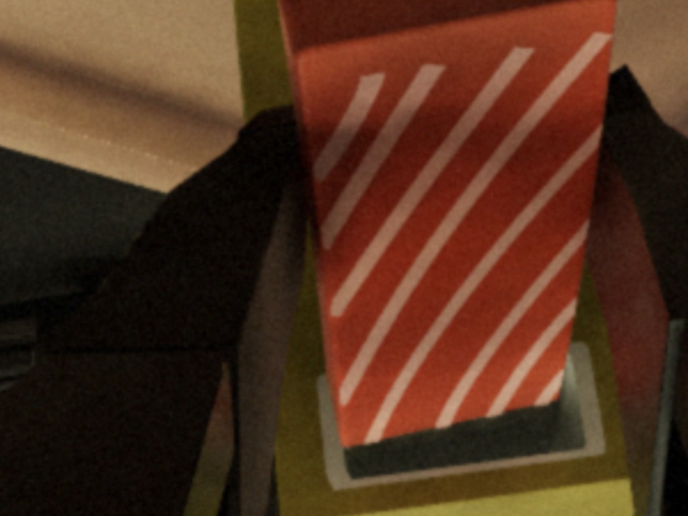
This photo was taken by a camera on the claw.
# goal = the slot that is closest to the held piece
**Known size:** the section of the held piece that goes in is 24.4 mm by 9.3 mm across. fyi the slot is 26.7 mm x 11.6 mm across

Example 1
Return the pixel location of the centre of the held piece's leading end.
(443, 391)
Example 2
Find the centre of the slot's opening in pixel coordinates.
(460, 414)
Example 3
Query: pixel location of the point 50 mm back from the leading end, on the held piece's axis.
(445, 174)
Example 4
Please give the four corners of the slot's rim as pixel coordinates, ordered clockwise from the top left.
(335, 380), (570, 350), (587, 448), (346, 480)
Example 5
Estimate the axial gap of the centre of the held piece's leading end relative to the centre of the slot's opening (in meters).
0.0031 m
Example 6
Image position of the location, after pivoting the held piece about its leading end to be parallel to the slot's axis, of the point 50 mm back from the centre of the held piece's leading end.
(449, 193)
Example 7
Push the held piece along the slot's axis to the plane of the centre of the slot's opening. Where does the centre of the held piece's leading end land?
(442, 400)
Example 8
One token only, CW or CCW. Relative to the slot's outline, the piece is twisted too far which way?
CCW
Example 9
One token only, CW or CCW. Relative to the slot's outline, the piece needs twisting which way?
CW
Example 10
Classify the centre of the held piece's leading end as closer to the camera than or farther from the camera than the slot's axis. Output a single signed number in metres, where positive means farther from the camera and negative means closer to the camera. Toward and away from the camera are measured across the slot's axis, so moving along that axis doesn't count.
0.0015
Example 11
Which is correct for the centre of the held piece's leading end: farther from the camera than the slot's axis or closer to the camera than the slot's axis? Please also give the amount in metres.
farther, 0.0015 m
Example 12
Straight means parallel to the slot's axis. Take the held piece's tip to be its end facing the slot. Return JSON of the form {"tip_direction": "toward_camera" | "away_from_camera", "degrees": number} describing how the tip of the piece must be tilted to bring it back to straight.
{"tip_direction": "away_from_camera", "degrees": 2.2}
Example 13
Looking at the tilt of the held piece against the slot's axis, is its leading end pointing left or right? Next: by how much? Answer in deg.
right, 0.5°
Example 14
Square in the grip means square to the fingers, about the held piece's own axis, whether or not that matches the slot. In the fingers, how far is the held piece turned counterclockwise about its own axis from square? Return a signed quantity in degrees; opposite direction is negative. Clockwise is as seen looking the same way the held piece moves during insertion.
12.3
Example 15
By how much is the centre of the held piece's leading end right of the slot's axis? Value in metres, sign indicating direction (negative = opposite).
-0.0021
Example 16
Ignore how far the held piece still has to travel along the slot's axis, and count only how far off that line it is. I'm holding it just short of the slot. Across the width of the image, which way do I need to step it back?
To the right.
